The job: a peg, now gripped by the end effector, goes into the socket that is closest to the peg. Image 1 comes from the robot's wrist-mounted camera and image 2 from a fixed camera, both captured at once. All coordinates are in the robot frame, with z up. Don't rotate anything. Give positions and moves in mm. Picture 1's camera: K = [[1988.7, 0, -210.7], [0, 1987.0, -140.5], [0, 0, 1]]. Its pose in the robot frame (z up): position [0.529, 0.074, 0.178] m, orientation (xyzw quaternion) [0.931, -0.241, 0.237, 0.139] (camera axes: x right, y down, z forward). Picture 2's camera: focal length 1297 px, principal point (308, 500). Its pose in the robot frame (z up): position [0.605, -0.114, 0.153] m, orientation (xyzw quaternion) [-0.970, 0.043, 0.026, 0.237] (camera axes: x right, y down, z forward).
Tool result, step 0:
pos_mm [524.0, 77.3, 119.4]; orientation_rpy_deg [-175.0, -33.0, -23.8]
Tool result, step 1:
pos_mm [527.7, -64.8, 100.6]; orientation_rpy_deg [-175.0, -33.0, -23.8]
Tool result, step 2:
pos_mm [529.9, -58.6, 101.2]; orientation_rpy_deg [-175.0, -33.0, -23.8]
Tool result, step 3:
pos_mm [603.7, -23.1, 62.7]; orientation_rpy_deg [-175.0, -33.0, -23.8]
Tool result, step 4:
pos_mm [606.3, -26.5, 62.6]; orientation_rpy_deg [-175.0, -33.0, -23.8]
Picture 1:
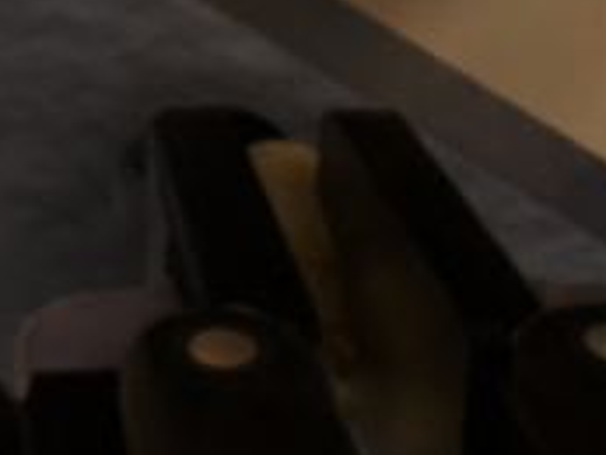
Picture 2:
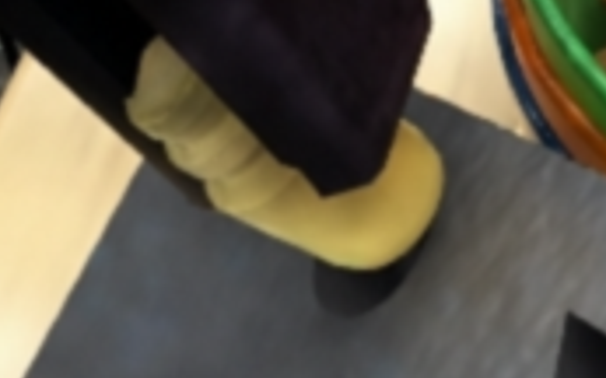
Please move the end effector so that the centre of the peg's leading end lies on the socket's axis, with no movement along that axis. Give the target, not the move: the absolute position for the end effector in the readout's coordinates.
[602.3, -25.6, 59.0]
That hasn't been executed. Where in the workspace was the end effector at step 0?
[524.0, 77.3, 119.4]
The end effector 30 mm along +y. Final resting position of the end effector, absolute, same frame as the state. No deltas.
[606.3, 3.5, 62.6]
